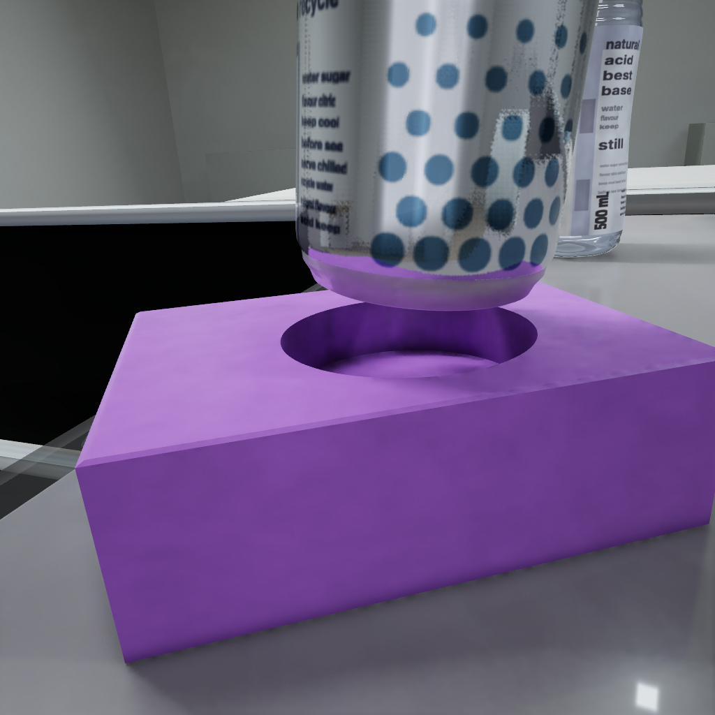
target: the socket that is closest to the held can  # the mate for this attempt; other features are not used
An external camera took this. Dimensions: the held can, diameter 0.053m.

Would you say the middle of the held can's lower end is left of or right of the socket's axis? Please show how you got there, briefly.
Lower end at [419, 281], socket at [406, 330]
Gap along the axis ≈ 11.0 mm
Pushed straight in, it lands at [420, 330]
Its miss has a component of 14.4 px right
Scale that way ≈ 4.55 px/mm
Offset = 14.4 / 4.55 = 3.2 mm
Final answer: right

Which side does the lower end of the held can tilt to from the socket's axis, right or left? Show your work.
Lower end at [419, 281]
50 mm back along its center line: [442, 12]
If it were straight, that would be at [414, 14]
The difference has a component of 28.8 px right
At about 5.51 px/mm, that's 28.8 / 5.51 = 5.2 mm
Its back end leans asin(5.2 / 50) = 6° that way, so its lower end points left
Final answer: left

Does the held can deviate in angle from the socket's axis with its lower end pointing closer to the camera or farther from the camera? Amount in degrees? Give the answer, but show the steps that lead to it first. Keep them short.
If it were straight, the held can would be seen about 77° from end-on
It's seen about 76° from end-on
Its back end leans 77 - 76 = 1° closer to the camera, so its lower end points farther from the camera
Final answer: 1° farther

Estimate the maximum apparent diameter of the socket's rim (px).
257

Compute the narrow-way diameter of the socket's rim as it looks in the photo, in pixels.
79

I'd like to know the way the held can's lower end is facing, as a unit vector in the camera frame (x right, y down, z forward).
[-0.05, 0.93, 0.37]

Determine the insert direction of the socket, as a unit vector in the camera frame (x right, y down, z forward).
[0.06, 0.94, 0.34]

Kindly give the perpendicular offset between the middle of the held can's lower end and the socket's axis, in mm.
3.2
